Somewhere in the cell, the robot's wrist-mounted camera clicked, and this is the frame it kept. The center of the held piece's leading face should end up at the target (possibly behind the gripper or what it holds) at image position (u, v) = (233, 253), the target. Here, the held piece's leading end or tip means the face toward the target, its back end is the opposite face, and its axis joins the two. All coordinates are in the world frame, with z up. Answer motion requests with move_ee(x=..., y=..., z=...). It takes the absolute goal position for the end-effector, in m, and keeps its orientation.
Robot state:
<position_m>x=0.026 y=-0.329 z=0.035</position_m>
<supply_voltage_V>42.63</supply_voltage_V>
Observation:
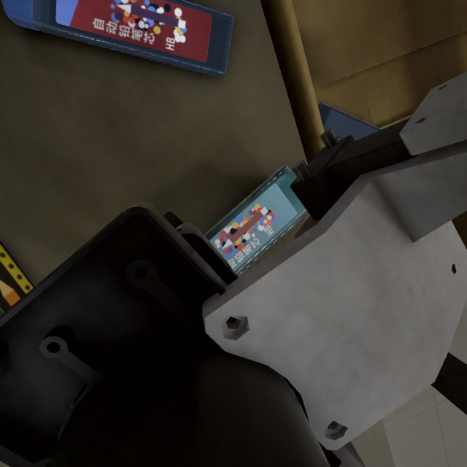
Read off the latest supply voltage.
42.63 V
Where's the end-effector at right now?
x=0.026 y=-0.329 z=0.035
